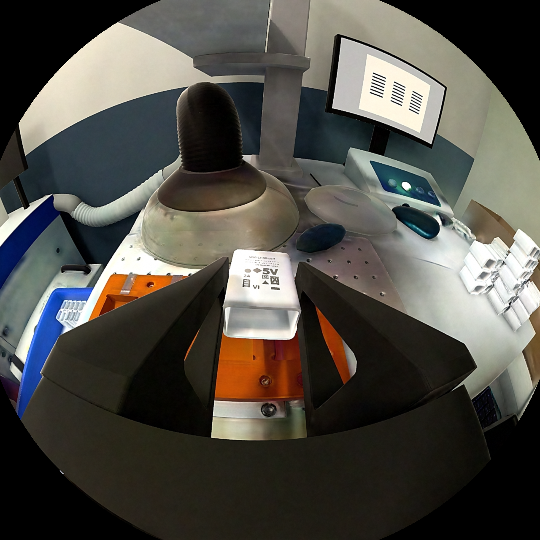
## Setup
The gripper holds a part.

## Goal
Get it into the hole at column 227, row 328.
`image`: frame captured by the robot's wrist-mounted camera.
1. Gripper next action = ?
Tilt the part's top 4° left and 9° to the near side, pivoting on its bottom. Move the part 20.6 mm left and 4.0 mm to the far side. Then slide it straight in.
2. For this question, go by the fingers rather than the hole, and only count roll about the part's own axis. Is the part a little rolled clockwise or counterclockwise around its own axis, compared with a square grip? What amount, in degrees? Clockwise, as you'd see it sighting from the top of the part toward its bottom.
0°
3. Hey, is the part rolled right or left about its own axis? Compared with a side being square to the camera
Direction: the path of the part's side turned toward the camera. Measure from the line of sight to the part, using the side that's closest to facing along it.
Right
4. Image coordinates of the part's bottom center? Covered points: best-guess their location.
(258, 305)
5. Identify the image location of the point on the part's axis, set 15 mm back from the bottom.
(261, 285)
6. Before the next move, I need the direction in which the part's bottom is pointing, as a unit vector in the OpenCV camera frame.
[-0.11, 0.80, 0.59]
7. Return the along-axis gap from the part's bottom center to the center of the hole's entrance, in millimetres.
32.4 mm
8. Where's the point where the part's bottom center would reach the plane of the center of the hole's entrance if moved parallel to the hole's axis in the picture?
(257, 331)
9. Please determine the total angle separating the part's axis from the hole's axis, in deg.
10°
